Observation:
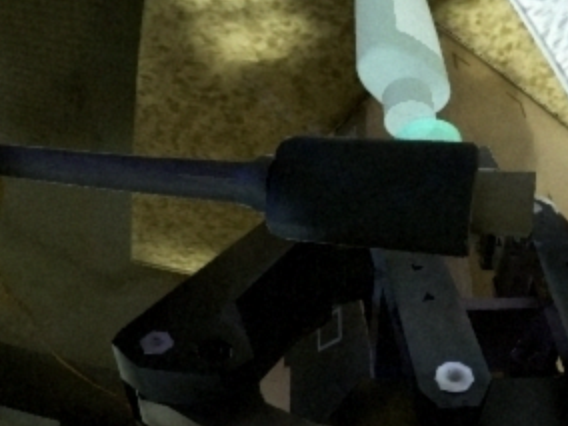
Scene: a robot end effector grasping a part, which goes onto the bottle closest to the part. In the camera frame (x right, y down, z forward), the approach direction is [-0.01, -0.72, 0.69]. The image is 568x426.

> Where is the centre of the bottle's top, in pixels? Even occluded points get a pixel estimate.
[410, 120]
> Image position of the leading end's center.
[426, 144]
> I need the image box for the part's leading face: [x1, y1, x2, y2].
[392, 118, 461, 168]
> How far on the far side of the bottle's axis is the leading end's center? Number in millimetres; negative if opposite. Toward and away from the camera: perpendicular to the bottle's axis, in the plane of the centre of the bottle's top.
-0.1
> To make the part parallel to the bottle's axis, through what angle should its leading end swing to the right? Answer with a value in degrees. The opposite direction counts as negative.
0
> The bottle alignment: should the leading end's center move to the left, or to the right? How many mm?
left, 4.3 mm
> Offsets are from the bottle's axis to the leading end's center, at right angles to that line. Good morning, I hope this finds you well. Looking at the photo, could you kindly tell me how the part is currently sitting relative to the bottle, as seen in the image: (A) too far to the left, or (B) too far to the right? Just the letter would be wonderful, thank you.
B
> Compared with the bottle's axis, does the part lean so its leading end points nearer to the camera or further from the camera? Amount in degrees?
nearer, 1°
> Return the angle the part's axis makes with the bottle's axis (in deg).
1°
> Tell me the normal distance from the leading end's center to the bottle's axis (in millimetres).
4.3 mm
